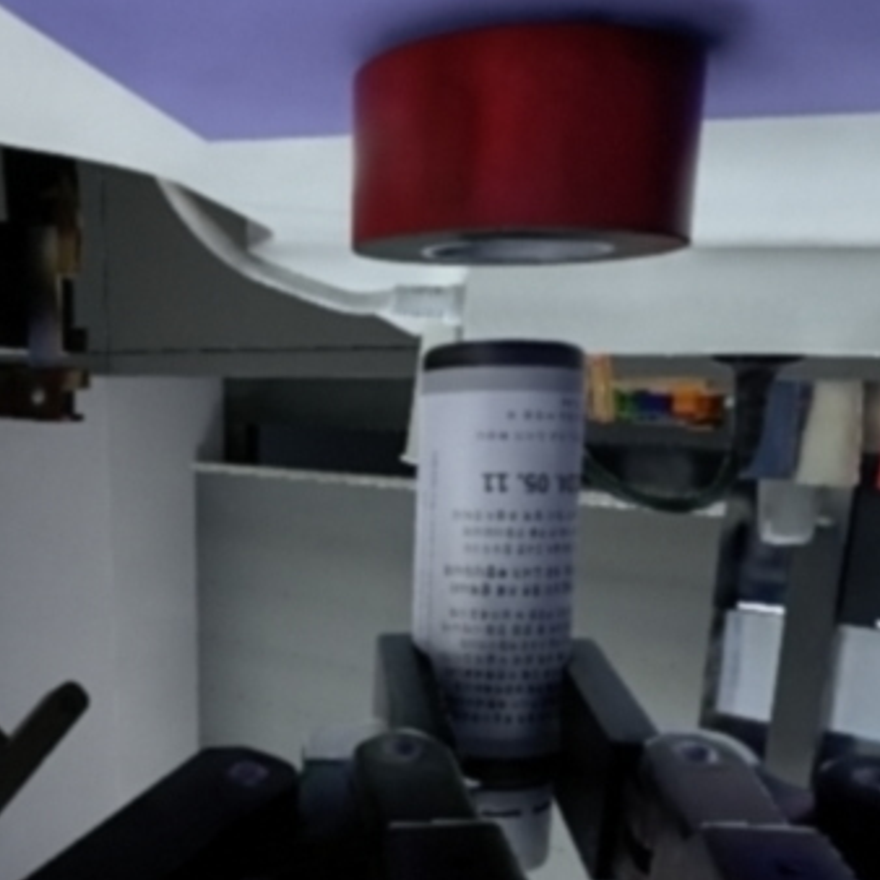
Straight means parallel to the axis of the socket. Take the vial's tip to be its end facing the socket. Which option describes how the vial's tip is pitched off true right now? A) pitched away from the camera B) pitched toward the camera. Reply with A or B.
A
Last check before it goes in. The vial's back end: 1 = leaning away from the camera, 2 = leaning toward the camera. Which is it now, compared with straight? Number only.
2
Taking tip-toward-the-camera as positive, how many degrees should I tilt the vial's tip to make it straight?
5.3 degrees
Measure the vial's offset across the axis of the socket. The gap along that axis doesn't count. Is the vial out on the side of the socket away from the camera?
No
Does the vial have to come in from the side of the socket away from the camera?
No
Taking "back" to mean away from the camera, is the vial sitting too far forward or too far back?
too far forward
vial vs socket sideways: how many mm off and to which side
1 mm, left
